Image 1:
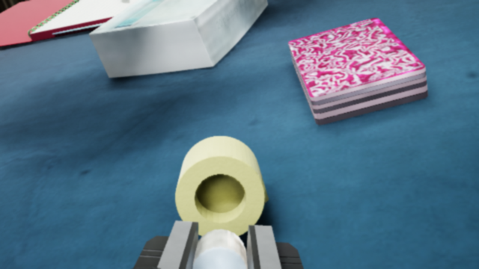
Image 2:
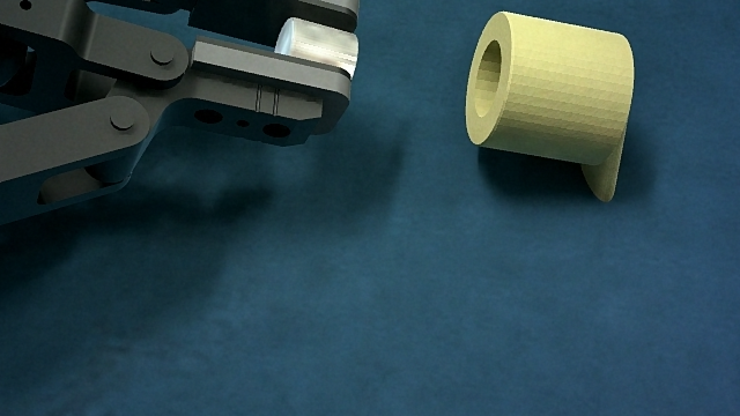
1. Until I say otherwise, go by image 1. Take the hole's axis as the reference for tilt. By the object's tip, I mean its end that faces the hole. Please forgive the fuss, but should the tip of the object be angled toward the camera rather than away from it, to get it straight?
Yes

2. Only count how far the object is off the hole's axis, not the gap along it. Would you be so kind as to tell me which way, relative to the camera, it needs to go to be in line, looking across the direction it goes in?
Toward the camera

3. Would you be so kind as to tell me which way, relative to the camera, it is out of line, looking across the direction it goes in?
Away from the camera

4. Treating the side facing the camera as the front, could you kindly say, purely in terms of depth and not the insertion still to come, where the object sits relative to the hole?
Behind it
